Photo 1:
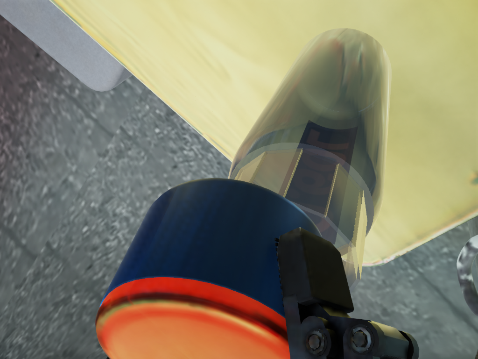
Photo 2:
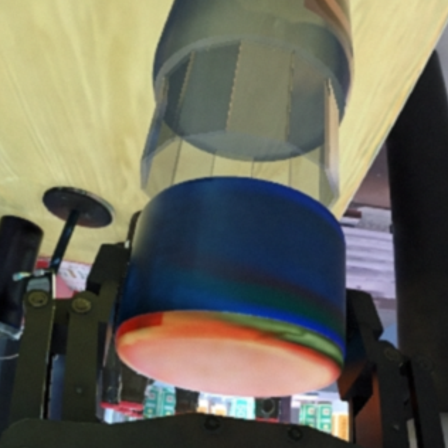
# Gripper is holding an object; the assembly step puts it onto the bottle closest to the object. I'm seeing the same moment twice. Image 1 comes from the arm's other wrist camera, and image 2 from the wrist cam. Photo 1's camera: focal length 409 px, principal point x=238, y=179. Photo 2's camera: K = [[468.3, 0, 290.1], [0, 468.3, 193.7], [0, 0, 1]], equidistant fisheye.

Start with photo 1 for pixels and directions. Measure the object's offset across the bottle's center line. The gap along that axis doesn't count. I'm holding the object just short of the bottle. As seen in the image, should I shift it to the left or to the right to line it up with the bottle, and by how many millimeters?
To the right, 16 mm
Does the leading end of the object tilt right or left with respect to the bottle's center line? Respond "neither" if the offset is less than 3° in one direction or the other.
left
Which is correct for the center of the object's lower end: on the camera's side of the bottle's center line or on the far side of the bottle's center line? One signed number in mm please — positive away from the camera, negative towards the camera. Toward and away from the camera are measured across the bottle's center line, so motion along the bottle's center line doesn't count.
-4
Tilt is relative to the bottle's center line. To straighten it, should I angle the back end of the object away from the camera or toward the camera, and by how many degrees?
Toward the camera, 3 degrees
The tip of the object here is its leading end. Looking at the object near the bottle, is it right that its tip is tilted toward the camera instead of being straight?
Yes
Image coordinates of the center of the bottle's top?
x=278, y=260
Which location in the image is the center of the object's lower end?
x=233, y=249
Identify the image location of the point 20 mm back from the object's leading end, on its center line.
x=218, y=299
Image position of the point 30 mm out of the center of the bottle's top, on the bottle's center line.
x=254, y=331
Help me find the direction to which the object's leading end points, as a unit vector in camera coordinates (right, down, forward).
[0.22, -0.62, 0.75]
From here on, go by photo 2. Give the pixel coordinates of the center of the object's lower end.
x=240, y=241
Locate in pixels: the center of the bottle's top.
x=237, y=193
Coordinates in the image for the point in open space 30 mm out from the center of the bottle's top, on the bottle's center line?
x=226, y=296
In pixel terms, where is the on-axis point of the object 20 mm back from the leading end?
x=234, y=302
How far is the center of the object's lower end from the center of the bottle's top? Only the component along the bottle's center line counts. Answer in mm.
7 mm
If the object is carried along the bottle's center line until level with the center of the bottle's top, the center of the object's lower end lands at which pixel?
x=242, y=220
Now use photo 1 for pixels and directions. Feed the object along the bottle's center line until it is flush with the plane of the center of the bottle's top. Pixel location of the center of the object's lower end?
x=240, y=235
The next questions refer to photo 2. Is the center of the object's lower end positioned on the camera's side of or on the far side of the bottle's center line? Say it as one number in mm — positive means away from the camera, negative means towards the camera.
+16
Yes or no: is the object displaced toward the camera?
No
